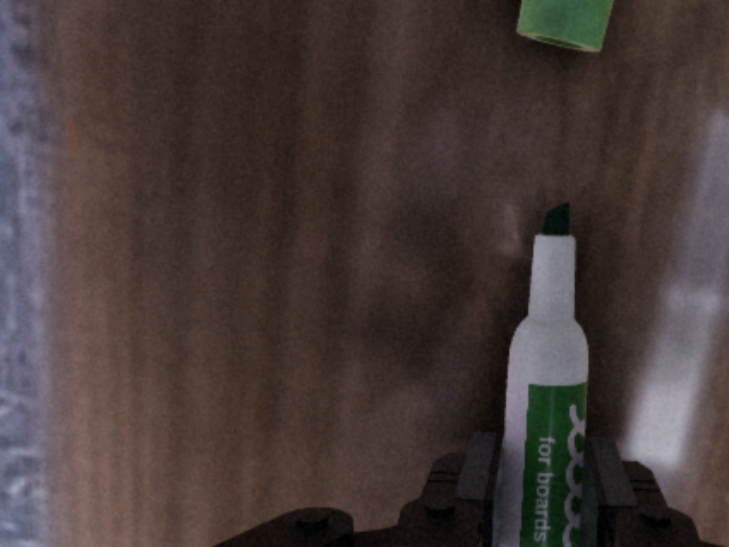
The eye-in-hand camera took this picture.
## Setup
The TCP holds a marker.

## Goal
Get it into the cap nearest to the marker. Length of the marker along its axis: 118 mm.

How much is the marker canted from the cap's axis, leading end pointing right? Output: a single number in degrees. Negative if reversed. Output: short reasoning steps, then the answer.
Leading end at [561, 201]
50 mm back along its center line: [547, 447]
If it were straight, that would be at [508, 430]
The difference has a component of 40.9 px right
At about 4.75 px/mm, that's 40.9 / 4.75 = 8.6 mm
Its tail end leans asin(8.6 / 50) = 10° that way, so its leading end points left
Answer: -10
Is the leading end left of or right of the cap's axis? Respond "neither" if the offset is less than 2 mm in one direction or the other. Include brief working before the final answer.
Leading end at [561, 201], cap at [558, 42]
Gap along the axis ≈ 28.4 mm
Pushed straight in, it lands at [596, 51]
Its miss has a component of 39.3 px right
Scale that way ≈ 5.43 px/mm
Offset = 39.3 / 5.43 = 7.2 mm
Answer: Right
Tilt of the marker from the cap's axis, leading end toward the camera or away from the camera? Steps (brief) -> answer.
If it were straight, the marker would be seen about 97° from end-on
It's seen about 89° from end-on
Its tail end leans 97 - 89 = 8° toward the camera, so its leading end points away from the camera
Answer: Away
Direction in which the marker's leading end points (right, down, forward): [0.05, -0.99, -0.15]
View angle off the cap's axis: 85 deg
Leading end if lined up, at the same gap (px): [524, 194]
